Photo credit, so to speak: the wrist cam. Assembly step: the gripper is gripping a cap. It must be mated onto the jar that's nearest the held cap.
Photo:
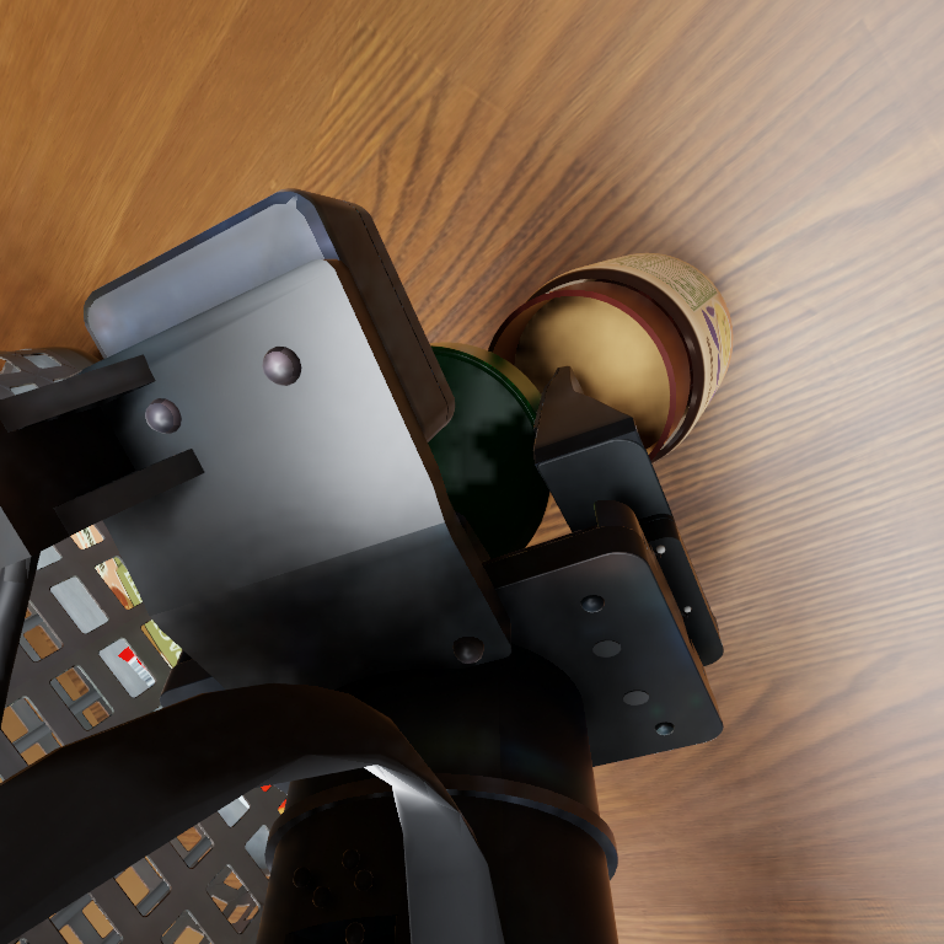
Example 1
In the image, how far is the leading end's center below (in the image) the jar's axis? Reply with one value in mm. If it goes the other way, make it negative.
+16.6
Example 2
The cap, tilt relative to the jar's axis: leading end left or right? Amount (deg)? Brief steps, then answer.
Leading end at (447, 457)
10 mm back along its center line: (437, 464)
If it were straight, that would be at (428, 469)
The difference has a component of 8.0 px right
At about 3.18 px/mm, that's 8.0 / 3.18 = 2.5 mm
Its back end leans asin(2.5 / 10) = 14° that way, so its leading end points left
Answer: left, 14°
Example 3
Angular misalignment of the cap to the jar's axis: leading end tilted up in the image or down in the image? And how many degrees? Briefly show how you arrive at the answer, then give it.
Leading end at (447, 457)
10 mm back along its center line: (437, 464)
If it were straight, that would be at (428, 469)
The difference has a component of 6.5 px up in the image
At about 3.34 px/mm, that's 6.5 / 3.34 = 1.9 mm
Its back end leans asin(1.9 / 10) = 11° that way, so its leading end points down in the image
Answer: down, 11°
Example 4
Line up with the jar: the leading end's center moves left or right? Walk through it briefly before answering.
Leading end at (447, 457), jar at (572, 393)
Gap along the axis ≈ 24.7 mm
Pushed straight on, it lands at (485, 431)
Its miss has a component of 86.2 px left
Scale that way ≈ 3.05 px/mm
Offset = 86.2 / 3.05 = 28.3 mm
Answer: right
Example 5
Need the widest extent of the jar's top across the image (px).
204 px
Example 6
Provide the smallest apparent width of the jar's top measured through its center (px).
187 px
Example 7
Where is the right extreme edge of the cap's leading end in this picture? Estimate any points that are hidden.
(560, 473)
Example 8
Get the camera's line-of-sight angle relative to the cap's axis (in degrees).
18°
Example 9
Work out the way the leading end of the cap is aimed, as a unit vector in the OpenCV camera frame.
[0.22, -0.20, 0.95]
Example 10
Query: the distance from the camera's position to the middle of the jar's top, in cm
19.9 cm
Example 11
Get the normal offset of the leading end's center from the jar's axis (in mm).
32.7 mm
